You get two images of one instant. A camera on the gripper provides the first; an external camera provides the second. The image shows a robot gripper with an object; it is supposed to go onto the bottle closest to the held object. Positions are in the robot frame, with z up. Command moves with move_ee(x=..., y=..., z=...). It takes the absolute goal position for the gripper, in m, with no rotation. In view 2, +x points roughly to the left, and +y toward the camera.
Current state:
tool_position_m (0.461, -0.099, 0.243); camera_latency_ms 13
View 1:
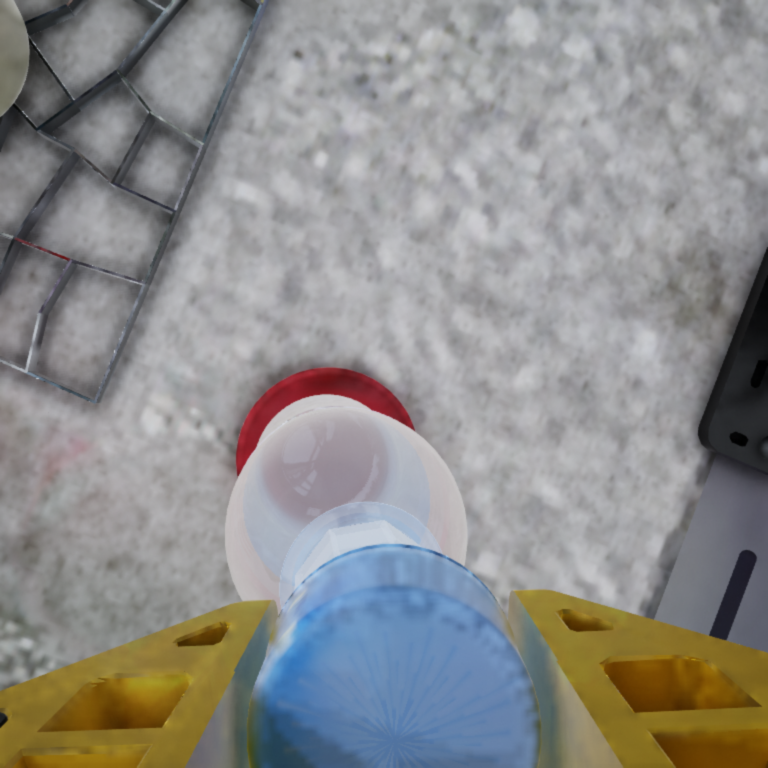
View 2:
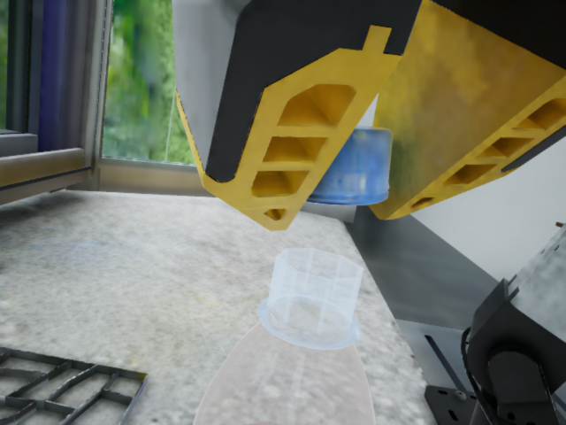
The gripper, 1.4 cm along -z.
move_ee(x=0.461, y=-0.099, z=0.229)
